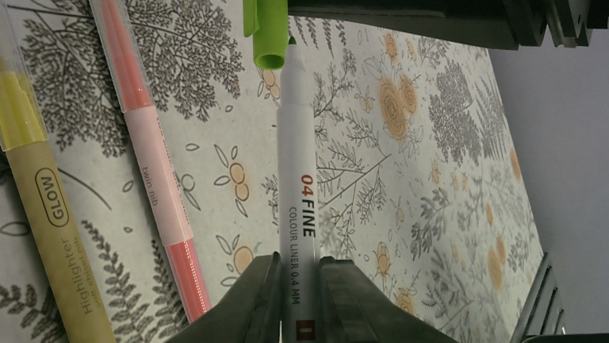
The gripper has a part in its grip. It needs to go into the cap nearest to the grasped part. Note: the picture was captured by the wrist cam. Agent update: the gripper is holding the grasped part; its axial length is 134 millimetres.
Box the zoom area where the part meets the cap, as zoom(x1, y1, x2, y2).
zoom(220, 0, 370, 150)
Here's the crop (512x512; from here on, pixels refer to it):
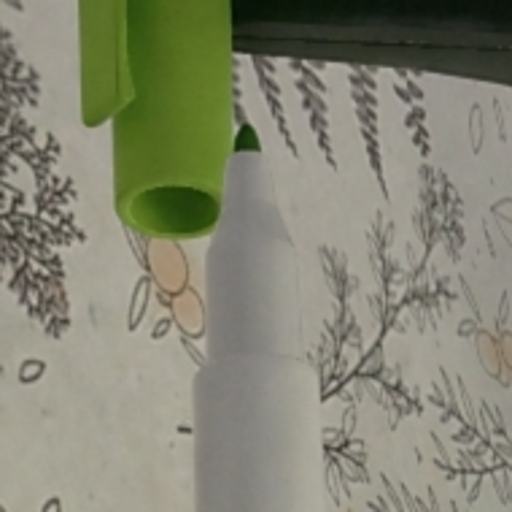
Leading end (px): (246, 123)
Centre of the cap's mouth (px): (174, 209)
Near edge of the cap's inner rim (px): (173, 185)
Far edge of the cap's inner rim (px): (175, 232)
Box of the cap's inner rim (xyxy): [129, 185, 219, 232]
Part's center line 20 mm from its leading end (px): (253, 339)
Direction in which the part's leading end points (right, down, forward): [-0.04, -0.94, 0.33]
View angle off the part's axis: 58°
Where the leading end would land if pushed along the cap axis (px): (245, 102)
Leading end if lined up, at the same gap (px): (174, 229)
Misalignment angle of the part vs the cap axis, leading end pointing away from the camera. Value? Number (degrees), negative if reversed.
0
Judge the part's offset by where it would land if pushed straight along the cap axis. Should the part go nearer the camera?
No
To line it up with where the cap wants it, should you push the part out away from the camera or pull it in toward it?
Push out
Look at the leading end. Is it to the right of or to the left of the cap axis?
Right
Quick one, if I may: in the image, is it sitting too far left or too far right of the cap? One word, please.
right
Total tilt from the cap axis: 0°
